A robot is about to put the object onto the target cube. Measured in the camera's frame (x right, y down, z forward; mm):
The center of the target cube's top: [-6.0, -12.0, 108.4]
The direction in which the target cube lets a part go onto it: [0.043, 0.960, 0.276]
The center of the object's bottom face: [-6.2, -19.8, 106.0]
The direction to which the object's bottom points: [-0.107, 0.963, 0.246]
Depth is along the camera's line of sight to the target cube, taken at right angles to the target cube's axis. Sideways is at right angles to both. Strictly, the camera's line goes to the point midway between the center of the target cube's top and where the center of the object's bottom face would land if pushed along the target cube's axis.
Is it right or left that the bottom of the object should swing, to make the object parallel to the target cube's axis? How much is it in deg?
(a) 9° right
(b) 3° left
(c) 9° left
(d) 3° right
a
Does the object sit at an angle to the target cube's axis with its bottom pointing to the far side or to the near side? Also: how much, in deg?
1° to the near side
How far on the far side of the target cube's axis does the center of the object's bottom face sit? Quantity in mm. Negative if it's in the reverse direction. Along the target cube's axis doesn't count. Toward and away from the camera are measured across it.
0
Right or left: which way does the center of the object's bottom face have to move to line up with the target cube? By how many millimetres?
0 mm
